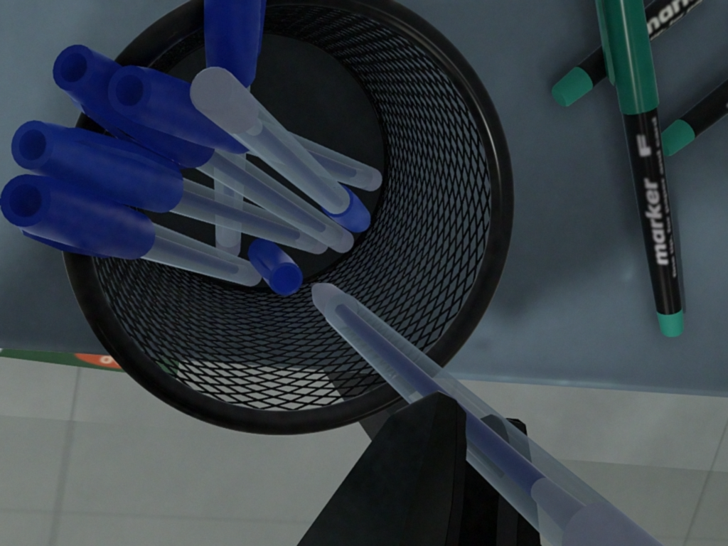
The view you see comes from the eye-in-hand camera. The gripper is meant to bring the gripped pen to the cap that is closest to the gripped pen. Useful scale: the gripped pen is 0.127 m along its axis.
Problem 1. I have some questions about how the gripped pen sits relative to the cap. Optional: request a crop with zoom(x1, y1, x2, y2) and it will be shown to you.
zoom(240, 200, 390, 350)
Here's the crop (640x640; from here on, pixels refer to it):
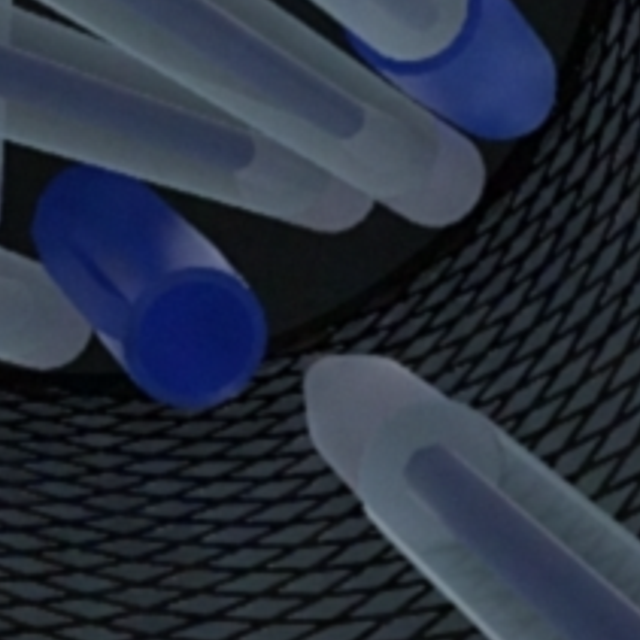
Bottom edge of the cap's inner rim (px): (197, 396)
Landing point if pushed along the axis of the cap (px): (210, 256)
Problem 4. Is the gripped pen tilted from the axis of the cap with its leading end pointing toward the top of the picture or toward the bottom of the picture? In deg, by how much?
Down, 1 degree
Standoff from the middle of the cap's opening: 26.3 mm
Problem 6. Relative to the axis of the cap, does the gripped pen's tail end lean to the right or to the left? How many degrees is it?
Right, 1 degree
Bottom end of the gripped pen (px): (304, 359)
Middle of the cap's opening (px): (195, 338)
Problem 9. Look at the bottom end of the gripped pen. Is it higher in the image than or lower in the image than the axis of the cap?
Higher
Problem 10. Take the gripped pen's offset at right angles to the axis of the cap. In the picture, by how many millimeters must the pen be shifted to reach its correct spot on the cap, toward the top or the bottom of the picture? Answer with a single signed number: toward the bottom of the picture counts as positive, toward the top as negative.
+5.3 mm
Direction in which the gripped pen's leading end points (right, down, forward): [-0.31, -0.21, 0.93]
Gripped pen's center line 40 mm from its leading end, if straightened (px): (507, 580)
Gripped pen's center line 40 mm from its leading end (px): (528, 559)
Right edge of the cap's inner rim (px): (254, 334)
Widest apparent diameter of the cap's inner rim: 118 px
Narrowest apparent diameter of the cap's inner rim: 112 px
